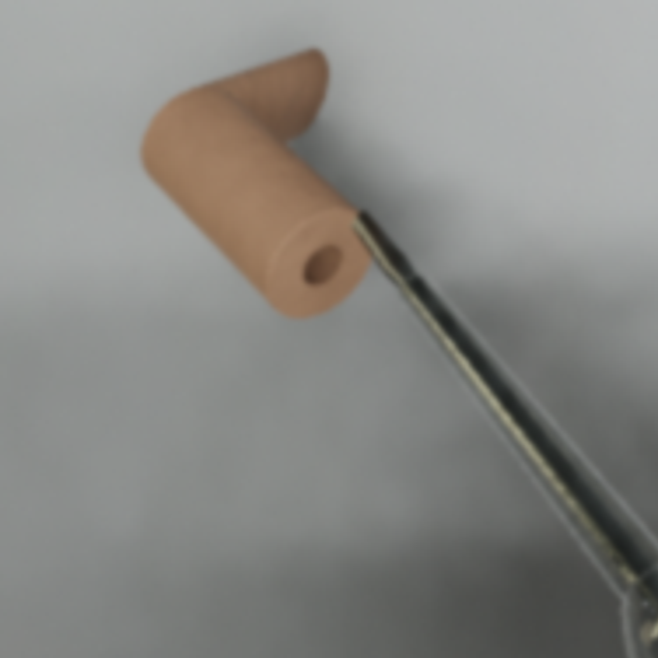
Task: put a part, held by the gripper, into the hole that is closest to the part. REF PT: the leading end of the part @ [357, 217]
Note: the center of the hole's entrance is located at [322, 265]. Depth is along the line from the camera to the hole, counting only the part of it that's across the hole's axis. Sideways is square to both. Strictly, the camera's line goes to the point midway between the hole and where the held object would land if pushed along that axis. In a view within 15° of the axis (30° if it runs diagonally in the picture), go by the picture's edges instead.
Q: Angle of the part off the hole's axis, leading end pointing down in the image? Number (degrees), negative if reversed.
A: -7
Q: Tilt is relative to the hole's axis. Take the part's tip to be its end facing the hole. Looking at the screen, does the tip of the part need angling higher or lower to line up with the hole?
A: Lower
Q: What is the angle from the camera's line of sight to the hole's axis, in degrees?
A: 50 degrees
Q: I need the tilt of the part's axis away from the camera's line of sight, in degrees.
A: 53 degrees
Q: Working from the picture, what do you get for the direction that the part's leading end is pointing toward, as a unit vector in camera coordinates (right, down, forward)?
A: [-0.52, -0.56, 0.65]
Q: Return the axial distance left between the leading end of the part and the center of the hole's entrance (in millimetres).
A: 2 mm
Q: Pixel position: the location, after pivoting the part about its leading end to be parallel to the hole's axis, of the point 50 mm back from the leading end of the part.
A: [619, 459]
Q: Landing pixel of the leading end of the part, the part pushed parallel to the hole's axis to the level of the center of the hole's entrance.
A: [346, 207]
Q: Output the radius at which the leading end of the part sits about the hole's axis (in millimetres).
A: 9 mm
